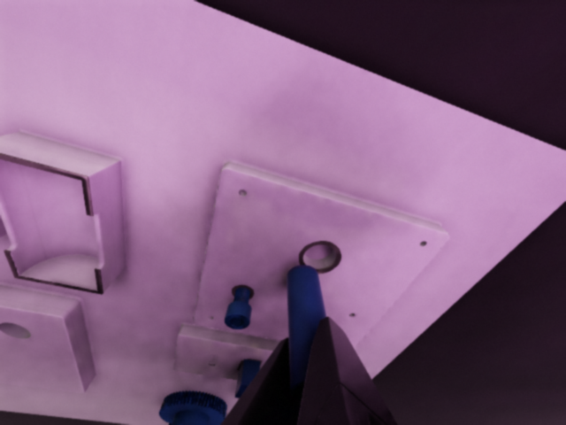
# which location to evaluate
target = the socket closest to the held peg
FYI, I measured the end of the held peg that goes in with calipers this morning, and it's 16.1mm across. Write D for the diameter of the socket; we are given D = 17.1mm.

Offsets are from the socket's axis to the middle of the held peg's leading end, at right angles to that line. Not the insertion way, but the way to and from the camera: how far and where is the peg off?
5.4 mm too far from the camera

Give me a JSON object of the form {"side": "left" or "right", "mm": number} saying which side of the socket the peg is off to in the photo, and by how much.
{"side": "left", "mm": 10.1}

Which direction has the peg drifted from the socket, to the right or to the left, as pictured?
It has drifted to the left.

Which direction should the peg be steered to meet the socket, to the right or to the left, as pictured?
It should be steered to the right.
